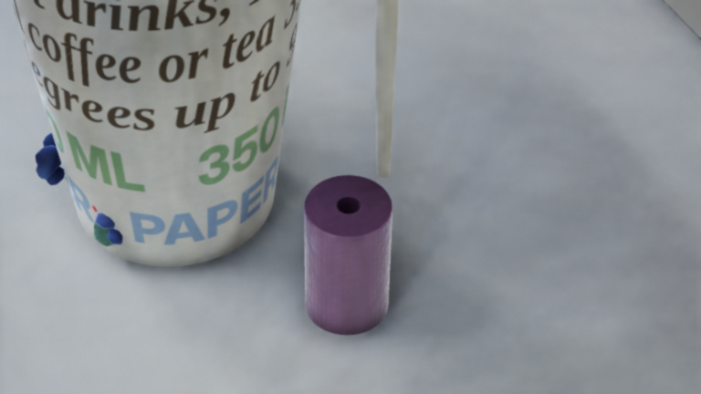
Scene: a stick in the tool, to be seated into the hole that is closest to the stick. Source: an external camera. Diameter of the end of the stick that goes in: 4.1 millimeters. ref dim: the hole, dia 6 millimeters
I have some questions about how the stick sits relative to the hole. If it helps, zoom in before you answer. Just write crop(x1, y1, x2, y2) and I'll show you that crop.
crop(320, 90, 450, 220)
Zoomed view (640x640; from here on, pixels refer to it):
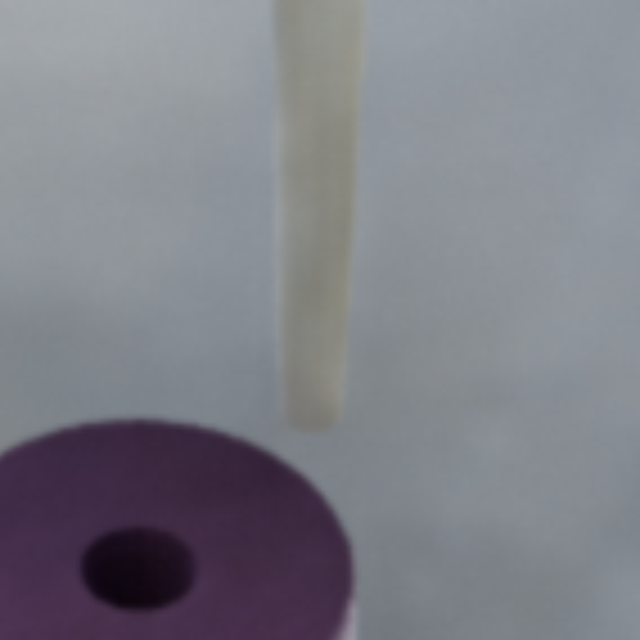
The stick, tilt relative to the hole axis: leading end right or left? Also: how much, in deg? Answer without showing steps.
0.7° right
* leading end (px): (310, 415)
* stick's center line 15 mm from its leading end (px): (315, 205)
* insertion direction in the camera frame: [-0.01, 0.71, 0.71]
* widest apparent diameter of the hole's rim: 118 px
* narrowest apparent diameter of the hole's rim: 83 px
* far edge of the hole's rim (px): (140, 527)
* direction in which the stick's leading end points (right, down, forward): [0.00, 0.69, 0.72]
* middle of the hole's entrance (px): (138, 568)
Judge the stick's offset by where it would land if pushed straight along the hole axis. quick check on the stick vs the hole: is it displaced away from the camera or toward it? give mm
away from the camera, 5.2 mm
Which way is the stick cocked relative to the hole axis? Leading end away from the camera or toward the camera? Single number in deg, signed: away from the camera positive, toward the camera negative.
1.2
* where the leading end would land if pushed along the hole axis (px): (307, 502)
